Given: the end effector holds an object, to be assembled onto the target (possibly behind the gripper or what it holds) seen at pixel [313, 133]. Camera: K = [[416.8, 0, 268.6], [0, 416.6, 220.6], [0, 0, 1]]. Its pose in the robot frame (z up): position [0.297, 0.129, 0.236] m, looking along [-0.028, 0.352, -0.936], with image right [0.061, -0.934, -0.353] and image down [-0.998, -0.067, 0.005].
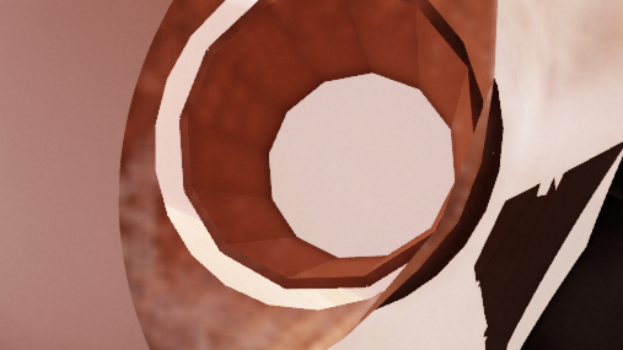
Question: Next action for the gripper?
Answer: Shift the object 1.7 mm right and 1.1 mm up in the image. Then push it straight on.

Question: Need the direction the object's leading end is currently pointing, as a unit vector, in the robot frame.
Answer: [0.03, -0.03, -1.00]

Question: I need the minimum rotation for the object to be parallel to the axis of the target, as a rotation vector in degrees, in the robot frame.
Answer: [2, 2, 0]

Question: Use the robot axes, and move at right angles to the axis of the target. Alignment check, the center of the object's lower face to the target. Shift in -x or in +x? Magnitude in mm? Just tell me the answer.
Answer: +x, 1.2 mm
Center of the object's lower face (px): (295, 140)
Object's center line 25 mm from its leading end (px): (175, 88)
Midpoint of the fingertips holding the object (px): (145, 238)
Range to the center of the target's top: 5.4 cm
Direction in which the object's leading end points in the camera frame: [0.38, -0.04, 0.92]
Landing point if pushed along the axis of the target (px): (300, 143)
